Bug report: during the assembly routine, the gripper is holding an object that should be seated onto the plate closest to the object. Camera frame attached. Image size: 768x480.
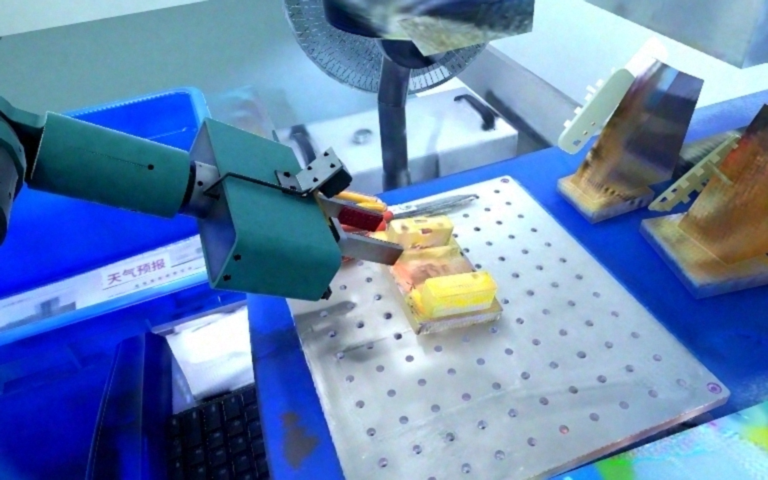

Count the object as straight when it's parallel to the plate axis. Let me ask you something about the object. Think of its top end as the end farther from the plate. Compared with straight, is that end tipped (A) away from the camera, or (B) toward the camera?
A

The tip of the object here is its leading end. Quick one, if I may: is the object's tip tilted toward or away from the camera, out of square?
Toward

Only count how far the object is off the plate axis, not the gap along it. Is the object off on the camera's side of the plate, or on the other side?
the other side

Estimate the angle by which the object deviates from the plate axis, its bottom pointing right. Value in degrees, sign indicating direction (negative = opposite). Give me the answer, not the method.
-13

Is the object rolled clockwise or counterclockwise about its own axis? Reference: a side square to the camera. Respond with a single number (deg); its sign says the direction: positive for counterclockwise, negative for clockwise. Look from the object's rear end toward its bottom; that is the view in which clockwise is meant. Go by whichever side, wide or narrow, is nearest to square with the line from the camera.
35

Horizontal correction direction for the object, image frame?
right

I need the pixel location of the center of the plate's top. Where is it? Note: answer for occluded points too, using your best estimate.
[459, 303]

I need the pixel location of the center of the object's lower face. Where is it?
[430, 279]

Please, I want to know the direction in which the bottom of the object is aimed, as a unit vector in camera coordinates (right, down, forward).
[-0.16, 0.77, 0.61]

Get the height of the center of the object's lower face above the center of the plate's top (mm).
17.6

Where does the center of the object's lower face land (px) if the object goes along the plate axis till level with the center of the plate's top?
[430, 294]
